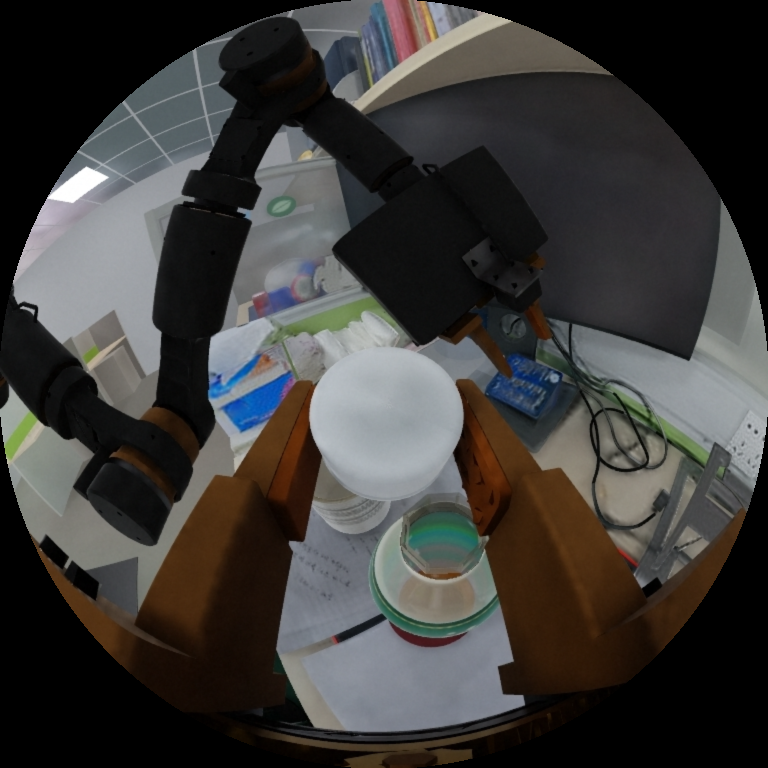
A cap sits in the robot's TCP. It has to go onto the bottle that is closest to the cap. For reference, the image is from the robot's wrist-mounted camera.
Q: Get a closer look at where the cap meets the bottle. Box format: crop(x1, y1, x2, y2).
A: crop(290, 340, 570, 620)
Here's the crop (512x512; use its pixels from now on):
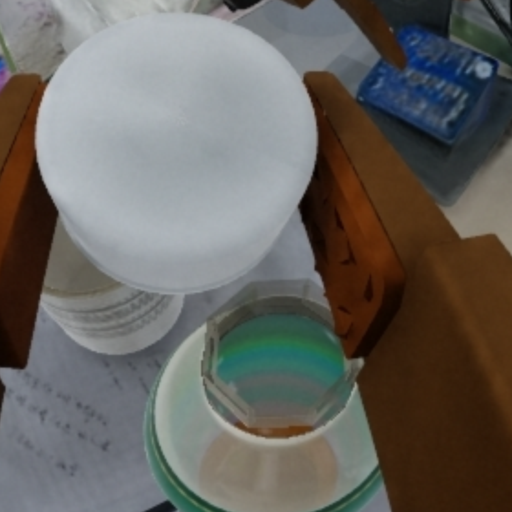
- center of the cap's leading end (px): (174, 177)
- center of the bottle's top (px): (281, 344)
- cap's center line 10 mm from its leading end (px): (176, 142)
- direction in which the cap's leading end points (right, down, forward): [-0.01, 0.56, 0.83]
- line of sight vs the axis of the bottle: 22.7°
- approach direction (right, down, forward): [0.15, 0.80, 0.57]
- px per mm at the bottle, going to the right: 6.6
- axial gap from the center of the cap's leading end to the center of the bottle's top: 25.9 mm
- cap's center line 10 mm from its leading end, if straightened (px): (161, 118)
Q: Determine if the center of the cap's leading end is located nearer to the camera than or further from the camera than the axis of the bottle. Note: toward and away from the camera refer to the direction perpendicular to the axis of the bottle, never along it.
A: further
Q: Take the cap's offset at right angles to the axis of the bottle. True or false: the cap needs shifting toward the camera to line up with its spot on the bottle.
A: True
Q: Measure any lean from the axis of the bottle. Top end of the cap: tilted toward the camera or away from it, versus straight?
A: Toward
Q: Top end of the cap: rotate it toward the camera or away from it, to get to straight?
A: Away
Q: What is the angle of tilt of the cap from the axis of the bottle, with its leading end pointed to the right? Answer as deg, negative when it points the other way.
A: -8.4
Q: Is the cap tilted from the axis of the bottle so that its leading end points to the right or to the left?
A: left
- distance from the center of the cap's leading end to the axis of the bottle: 18.2 mm
